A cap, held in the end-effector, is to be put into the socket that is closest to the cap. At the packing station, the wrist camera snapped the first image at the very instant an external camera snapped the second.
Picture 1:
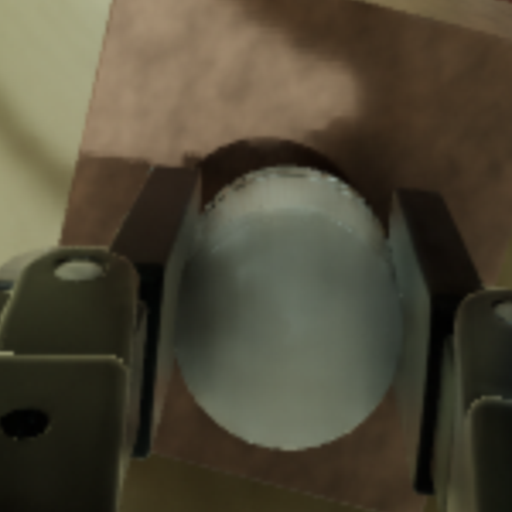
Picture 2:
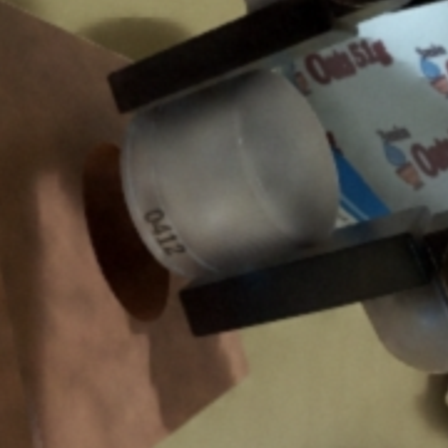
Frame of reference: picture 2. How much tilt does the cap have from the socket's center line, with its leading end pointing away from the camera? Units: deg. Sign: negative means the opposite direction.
17
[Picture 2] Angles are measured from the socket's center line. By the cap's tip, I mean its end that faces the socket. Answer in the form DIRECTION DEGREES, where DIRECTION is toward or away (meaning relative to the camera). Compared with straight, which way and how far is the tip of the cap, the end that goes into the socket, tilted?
away 17
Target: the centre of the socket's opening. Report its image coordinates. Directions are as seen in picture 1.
[267, 230]
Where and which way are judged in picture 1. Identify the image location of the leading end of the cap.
[288, 274]
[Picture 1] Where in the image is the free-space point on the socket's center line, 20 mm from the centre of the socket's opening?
[258, 302]
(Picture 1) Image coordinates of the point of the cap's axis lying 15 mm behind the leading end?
[287, 305]
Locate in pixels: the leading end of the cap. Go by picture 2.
[181, 188]
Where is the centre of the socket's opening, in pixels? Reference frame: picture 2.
[129, 228]
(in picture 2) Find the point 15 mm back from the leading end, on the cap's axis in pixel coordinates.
[251, 165]
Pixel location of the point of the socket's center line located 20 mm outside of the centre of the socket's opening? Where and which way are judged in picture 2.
[230, 197]
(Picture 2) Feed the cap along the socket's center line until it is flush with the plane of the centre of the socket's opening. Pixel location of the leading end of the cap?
[122, 206]
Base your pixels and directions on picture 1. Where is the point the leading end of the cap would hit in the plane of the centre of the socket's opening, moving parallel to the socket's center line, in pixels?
[291, 233]
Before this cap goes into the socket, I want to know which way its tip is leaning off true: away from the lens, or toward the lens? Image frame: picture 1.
Away from the lens
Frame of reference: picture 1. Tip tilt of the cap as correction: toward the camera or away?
As correction, the tip should be tilted 17° toward the camera.
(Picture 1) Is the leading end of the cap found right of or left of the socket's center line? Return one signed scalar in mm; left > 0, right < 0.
-4.0
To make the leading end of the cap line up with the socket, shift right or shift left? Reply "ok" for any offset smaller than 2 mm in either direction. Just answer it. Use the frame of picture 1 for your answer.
Left
